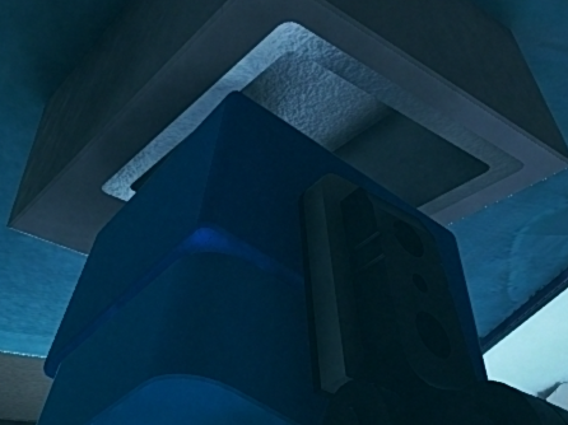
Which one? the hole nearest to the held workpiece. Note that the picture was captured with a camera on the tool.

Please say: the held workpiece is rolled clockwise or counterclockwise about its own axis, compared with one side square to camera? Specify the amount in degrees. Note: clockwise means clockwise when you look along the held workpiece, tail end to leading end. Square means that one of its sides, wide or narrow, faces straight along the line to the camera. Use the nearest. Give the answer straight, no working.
32.9° clockwise

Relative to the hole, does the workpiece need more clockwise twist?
Yes.

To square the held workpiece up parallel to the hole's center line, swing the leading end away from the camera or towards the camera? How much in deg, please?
12.2° towards

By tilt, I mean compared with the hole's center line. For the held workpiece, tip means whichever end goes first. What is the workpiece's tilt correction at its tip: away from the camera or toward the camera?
The tip needs 12.2° toward the camera.

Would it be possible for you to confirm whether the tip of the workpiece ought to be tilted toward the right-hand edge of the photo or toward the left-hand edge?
It ought to be tilted toward the left-hand edge.

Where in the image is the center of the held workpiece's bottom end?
(264, 232)

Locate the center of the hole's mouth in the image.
(302, 178)

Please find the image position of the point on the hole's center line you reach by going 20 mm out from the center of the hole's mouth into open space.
(308, 249)

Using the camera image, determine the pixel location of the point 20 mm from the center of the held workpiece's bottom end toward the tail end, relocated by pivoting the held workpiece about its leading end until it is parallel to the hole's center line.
(266, 314)

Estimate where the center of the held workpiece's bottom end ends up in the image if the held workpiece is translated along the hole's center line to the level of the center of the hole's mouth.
(262, 178)
